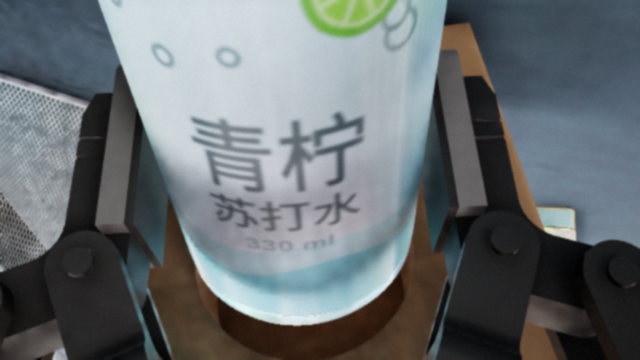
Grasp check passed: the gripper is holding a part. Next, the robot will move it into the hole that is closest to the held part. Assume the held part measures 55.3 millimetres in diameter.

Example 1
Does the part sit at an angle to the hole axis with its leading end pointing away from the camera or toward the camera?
toward
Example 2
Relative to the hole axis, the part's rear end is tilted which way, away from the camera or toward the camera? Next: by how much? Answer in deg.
8° away
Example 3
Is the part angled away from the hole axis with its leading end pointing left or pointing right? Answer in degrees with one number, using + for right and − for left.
-2
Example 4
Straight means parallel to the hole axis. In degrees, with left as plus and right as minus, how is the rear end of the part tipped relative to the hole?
-2°
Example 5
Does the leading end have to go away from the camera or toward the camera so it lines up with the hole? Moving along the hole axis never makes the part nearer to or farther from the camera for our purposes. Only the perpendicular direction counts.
toward
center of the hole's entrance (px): [303, 250]
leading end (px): [301, 227]
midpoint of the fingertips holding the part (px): [290, 93]
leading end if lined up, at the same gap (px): [302, 240]
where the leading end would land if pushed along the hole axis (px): [302, 237]
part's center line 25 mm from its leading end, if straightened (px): [293, 177]
